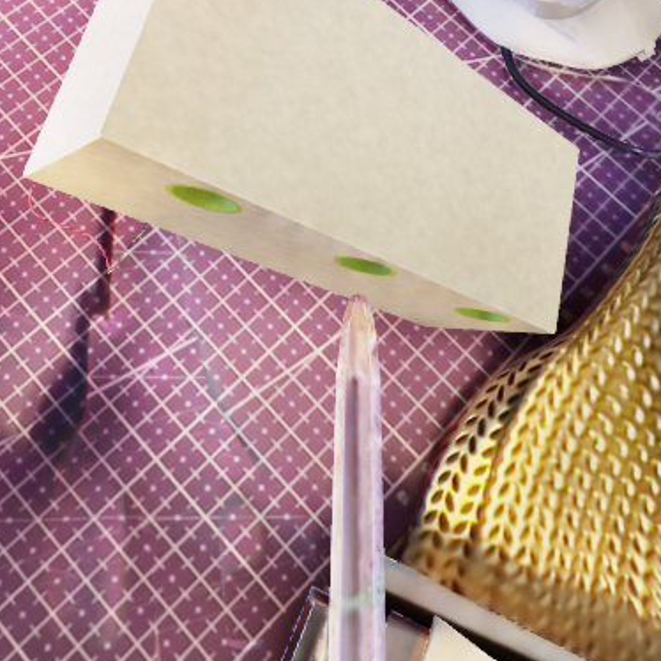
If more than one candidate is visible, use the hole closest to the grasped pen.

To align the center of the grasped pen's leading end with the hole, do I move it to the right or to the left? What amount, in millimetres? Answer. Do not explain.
0.0 mm

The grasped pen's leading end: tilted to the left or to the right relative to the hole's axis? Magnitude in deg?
left, 11.2°

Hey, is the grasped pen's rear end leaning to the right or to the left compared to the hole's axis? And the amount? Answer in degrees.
right, 11.2°

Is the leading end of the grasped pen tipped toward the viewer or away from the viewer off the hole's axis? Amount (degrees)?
away, 21.9°

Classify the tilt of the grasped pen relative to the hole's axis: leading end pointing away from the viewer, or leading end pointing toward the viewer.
away
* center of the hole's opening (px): (365, 266)
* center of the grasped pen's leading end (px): (358, 294)
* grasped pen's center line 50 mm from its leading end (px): (357, 573)
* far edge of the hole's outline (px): (363, 272)
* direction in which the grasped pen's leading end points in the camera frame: [-0.03, -0.76, 0.65]

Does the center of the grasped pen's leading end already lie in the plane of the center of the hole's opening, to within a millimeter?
no
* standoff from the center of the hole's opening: 5.9 mm
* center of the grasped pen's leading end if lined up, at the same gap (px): (358, 294)
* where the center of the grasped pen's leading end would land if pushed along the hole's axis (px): (365, 266)
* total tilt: 24.5°
